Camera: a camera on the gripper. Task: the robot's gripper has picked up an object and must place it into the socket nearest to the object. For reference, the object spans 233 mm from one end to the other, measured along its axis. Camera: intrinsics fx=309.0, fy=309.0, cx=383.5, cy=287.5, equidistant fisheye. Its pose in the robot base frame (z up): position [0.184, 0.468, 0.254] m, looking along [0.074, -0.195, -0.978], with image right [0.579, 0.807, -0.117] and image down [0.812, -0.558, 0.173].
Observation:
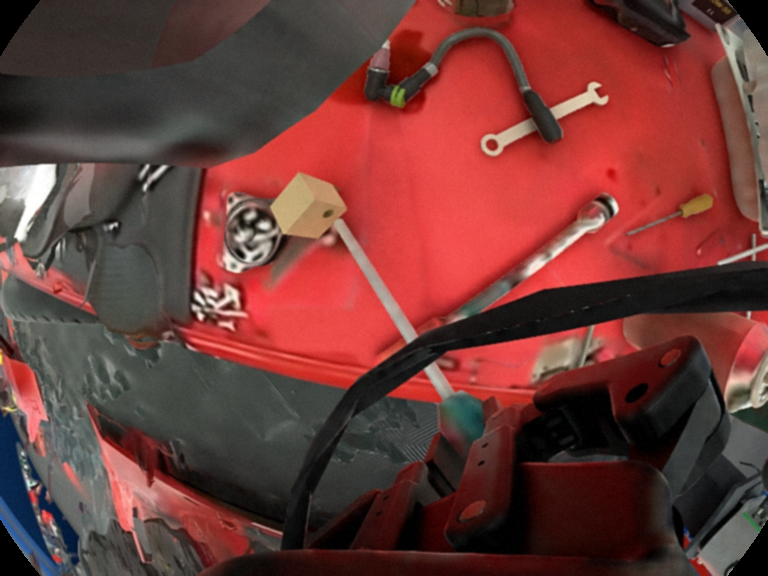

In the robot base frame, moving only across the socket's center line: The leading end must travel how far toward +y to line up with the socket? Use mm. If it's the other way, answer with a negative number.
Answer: -2.8
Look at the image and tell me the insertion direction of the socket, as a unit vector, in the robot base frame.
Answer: [-0.95, 0.00, -0.32]
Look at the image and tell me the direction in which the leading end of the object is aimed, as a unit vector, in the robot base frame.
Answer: [-0.83, -0.06, -0.55]
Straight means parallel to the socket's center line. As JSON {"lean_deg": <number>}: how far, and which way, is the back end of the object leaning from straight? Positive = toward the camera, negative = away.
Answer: {"lean_deg": 14.9}
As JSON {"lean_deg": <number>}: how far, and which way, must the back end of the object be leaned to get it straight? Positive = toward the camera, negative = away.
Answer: {"lean_deg": -14.9}
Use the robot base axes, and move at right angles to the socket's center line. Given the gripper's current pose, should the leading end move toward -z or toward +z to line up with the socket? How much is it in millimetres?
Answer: +z, 0.5 mm
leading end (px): (338,221)
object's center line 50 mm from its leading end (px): (370,274)
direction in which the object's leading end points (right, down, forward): [-0.47, -0.74, 0.49]
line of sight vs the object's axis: 46.0°
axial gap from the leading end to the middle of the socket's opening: 9.7 mm
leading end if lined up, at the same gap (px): (334,224)
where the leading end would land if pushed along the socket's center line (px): (331,211)
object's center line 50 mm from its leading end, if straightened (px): (375,282)
